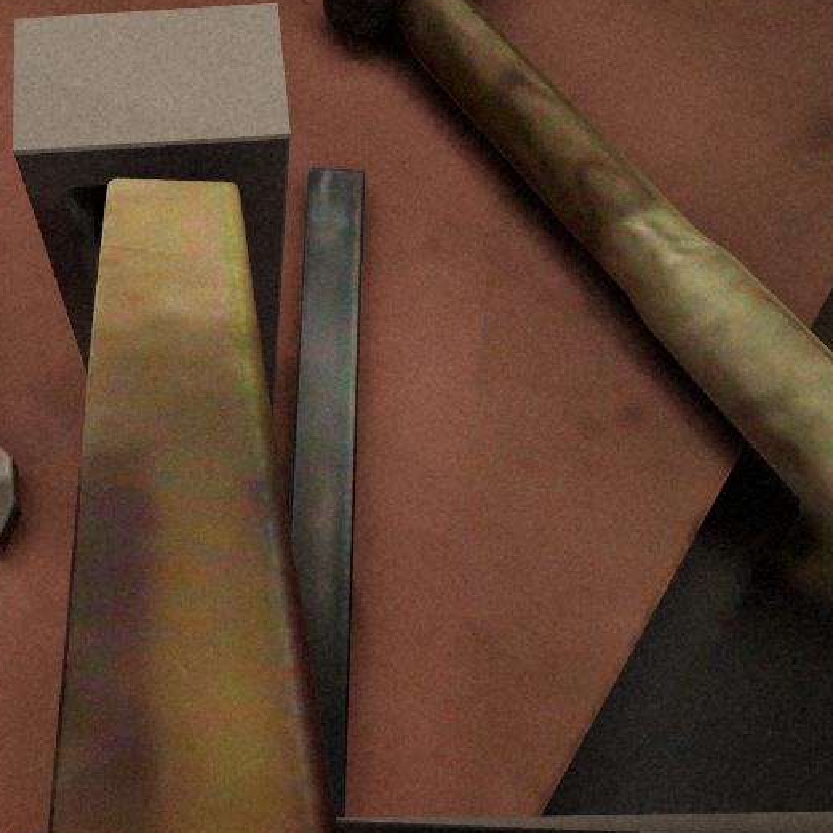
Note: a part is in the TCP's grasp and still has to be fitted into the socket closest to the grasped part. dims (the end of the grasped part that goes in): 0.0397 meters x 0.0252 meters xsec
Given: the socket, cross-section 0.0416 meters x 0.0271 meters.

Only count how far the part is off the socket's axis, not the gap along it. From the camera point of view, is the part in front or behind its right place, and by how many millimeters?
In front, 17 mm

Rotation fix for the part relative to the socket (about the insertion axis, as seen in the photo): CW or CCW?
CCW

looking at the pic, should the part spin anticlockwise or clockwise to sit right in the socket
anticlockwise

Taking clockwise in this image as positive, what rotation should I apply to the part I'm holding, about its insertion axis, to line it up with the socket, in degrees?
-6.0°

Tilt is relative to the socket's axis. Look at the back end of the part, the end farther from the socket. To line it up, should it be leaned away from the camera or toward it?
Away

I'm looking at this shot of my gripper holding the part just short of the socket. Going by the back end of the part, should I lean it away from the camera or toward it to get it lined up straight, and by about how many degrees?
Away from the camera, 28.5°

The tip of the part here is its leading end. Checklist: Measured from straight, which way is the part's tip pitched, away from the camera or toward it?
The tip is pitched 28.5° away from the camera.

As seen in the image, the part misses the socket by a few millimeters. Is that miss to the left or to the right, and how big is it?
To the right, 6 mm
